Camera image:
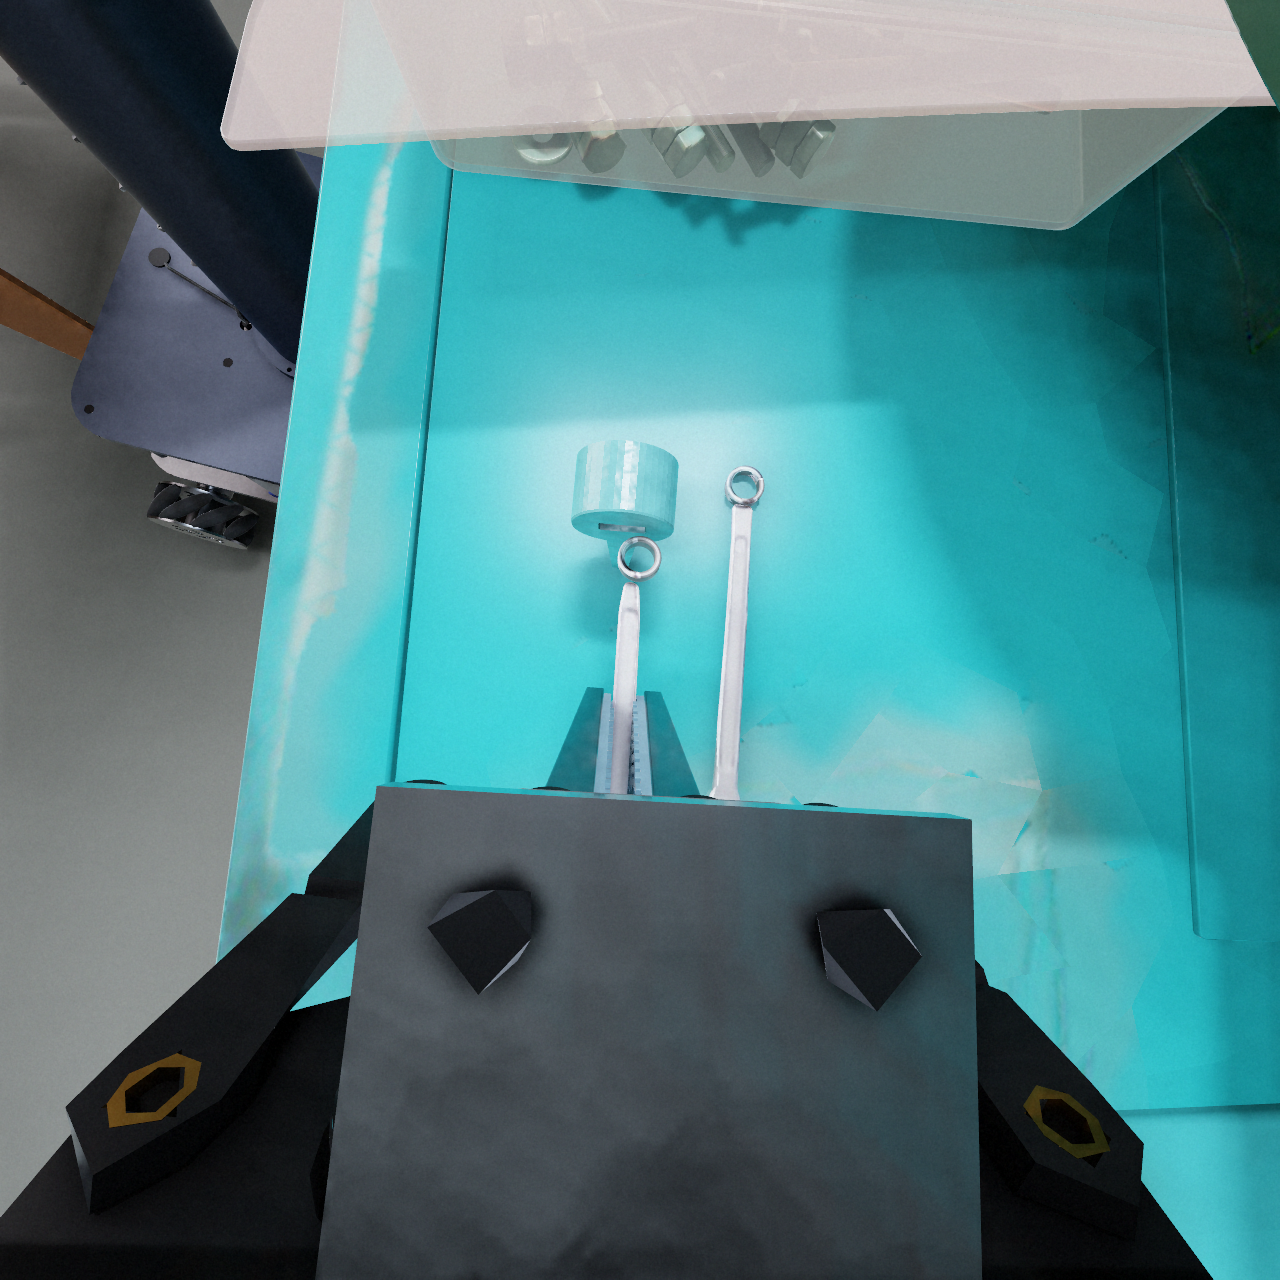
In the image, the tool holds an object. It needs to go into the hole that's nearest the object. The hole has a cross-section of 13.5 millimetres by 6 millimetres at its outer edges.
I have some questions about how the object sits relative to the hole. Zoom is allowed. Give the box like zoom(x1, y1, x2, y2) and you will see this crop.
zoom(530, 480, 730, 680)
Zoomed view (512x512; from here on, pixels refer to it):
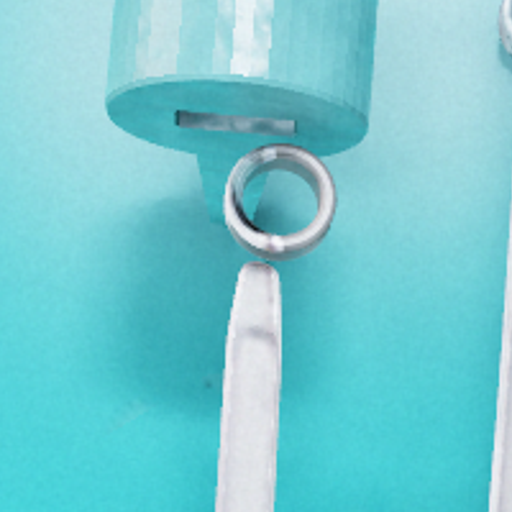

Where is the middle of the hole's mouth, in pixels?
(236, 124)

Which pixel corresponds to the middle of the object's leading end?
(283, 149)

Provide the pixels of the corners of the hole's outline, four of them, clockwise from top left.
(174, 110), (299, 121), (296, 137), (175, 126)

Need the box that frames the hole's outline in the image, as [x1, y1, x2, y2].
[174, 110, 299, 137]

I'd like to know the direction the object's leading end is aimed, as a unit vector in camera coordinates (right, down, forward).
[0.06, -0.98, 0.19]

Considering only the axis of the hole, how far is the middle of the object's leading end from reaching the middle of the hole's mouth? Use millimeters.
2 mm

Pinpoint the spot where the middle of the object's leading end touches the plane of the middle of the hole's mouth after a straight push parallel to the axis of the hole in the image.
(285, 127)

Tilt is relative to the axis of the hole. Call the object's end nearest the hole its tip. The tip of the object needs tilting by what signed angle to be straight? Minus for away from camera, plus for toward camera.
+5°

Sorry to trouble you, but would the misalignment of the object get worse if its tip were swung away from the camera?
Yes

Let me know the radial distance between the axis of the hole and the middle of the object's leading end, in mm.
5
